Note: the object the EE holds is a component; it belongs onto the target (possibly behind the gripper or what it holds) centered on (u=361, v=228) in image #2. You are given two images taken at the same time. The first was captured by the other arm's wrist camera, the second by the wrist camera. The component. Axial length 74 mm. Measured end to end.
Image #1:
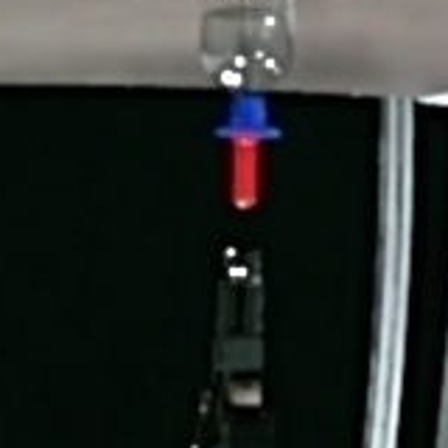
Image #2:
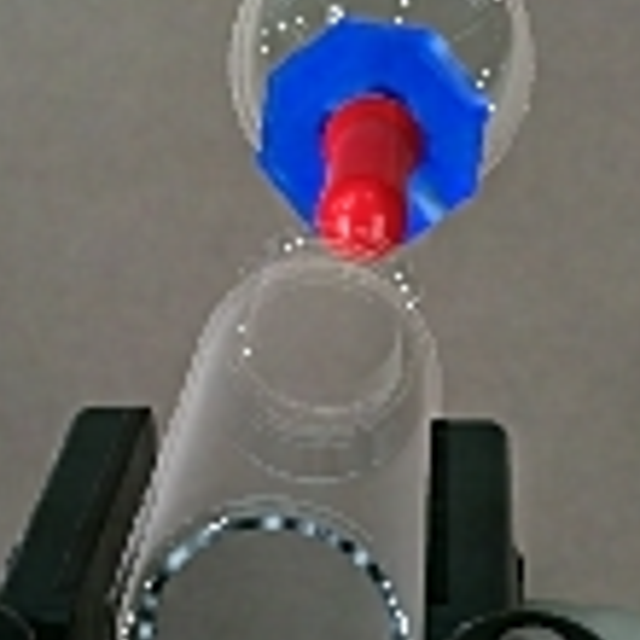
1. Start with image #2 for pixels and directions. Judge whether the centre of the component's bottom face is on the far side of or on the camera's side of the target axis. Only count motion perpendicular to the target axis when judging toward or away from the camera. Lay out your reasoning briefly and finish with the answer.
Image #2: leading end at (328, 311), target at (361, 228)
Image #1: leading end at (242, 251), target at (244, 205)
Let g be the gap along the axis, d the offset away from image #2's camera, and s the offset to the right in image #2
s ≈ -2.6 mm
In image #2 it looks 10.4 mm out along the axis: 0.32 g + 0.95 d + 0.02 s = 10.4
In image #1 it looks 27.3 mm out along the axis: 1.0 g + 0.01 d - 0.03 s = 27.3
Solving: g = 27.2 mm, d = 1.8 mm
Answer: Far side
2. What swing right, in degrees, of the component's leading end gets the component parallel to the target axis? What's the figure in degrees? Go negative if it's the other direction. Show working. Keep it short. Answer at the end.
Leading end at (328, 311)
50 mm back along its center line: (293, 514)
If it were straight, that would be at (293, 512)
The difference has a component of 0.2 px right
At about 10.9 px/mm, that's 0.2 / 10.9 = 0.0 mm
Its rear end leans asin(0.0 / 50) = 0° that way
Answer: 0
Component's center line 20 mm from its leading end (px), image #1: (241, 284)
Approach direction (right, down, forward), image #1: [0.01, -0.99, -0.11]
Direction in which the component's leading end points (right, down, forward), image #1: [0.01, -0.99, -0.11]
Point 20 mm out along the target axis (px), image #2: (354, 280)
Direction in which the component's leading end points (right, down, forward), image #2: [0.02, -0.20, 0.98]
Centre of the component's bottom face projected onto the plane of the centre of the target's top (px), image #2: (341, 238)
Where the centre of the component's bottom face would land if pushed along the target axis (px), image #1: (243, 206)
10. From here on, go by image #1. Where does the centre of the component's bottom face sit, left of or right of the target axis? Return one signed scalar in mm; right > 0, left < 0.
-0.7
